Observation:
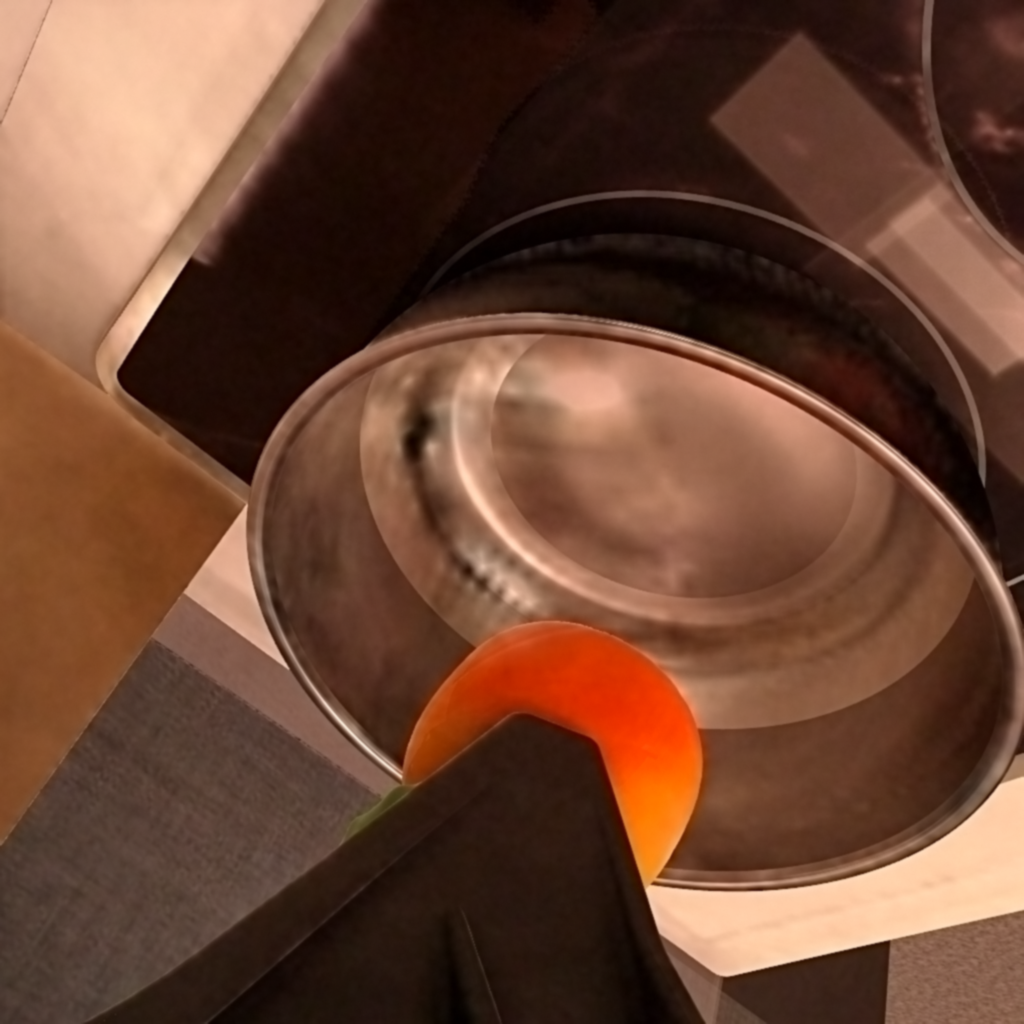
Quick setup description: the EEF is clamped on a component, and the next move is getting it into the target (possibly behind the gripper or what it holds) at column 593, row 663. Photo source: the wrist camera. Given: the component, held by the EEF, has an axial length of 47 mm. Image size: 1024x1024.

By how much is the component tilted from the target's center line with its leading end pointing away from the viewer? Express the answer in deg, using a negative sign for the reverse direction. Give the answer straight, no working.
+19
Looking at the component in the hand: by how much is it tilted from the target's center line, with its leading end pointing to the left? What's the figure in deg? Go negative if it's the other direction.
-9
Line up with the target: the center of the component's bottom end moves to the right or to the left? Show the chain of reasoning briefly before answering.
Leading end at (577,734), target at (593,663)
Gap along the axis ≈ 12.7 mm
Pushed straight in, it lands at (599,667)
Its miss has a component of 6.1 px to the right
Scale that way ≈ 6.69 px/mm
Offset = 6.1 / 6.69 = 0.9 mm
Answer: Left
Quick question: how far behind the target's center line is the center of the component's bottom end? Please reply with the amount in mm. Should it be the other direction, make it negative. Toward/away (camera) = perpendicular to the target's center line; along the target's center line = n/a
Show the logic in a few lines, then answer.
Leading end at (577,734), target at (593,663)
Gap along the axis ≈ 12.7 mm
Pushed straight in, it lands at (599,667)
Its miss has a component of 2.3 px away from the viewer
Scale that way ≈ 4.17 px/mm
Offset = 2.3 / 4.17 = 0.6 mm
Answer: +0.6
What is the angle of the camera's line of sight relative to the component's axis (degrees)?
37 deg
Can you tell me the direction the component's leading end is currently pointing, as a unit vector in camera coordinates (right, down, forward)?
[0.39, -0.33, 0.86]
